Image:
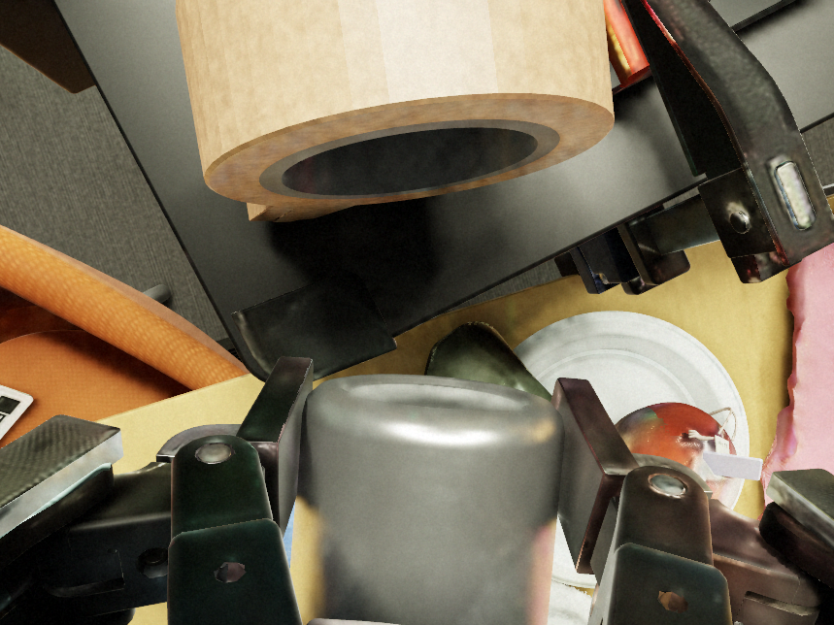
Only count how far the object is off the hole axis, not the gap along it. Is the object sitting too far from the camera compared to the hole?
No
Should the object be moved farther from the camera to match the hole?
Yes
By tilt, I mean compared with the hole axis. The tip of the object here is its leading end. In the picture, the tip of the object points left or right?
right
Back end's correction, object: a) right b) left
a
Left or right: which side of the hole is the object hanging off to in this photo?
left
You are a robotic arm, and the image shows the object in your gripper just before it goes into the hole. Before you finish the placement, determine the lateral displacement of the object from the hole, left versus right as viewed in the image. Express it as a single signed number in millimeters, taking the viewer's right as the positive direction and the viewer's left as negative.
-0.9 mm
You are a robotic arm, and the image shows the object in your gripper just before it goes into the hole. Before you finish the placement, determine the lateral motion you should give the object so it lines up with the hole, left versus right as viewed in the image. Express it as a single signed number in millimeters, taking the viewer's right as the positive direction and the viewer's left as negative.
+0.9 mm
